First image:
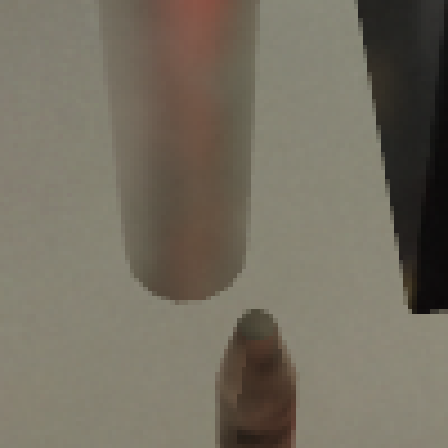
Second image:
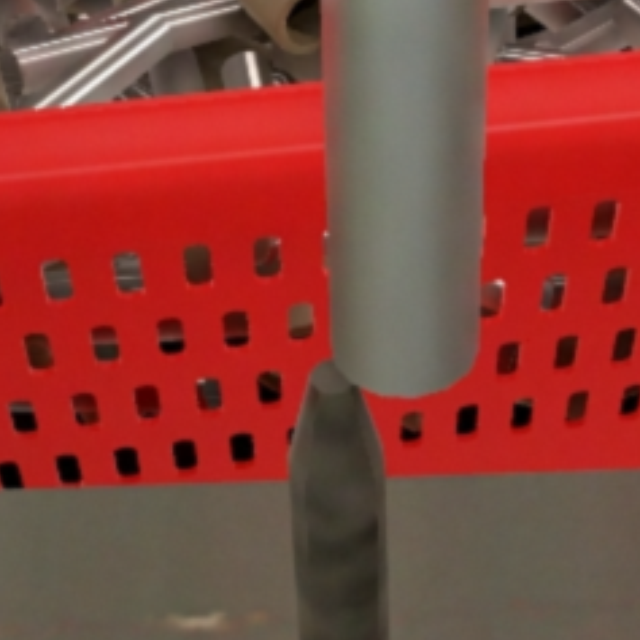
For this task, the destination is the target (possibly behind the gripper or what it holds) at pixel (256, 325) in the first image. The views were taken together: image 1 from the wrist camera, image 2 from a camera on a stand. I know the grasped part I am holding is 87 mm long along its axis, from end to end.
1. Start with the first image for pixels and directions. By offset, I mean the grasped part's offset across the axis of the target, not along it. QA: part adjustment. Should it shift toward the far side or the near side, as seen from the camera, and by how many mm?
Near side, 4 mm
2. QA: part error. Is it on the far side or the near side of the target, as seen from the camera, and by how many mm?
Far side, 4 mm
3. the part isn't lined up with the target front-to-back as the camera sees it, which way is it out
back, away from the camera
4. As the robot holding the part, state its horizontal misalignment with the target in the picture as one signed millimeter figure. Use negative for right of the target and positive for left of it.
+7 mm
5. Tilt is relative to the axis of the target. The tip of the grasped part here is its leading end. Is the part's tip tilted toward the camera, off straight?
No.
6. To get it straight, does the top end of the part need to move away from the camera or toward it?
Away
